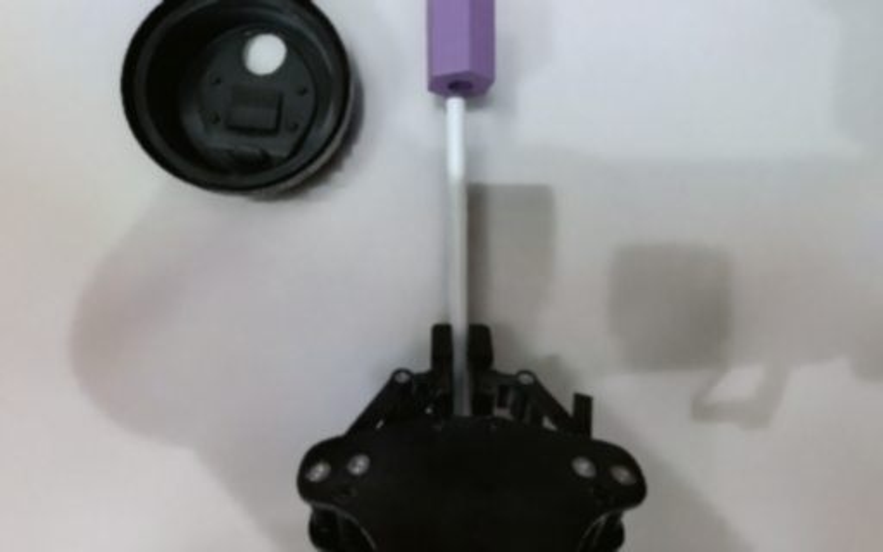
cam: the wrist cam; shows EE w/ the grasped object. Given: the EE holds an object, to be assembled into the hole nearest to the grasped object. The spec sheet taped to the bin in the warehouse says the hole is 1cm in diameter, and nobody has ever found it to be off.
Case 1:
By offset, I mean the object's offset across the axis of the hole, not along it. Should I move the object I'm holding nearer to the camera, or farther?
I should move it nearer.
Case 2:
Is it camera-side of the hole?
No.
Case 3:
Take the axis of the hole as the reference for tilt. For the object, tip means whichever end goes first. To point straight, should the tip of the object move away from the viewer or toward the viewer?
away
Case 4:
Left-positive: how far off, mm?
2 mm
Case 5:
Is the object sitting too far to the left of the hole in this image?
Yes
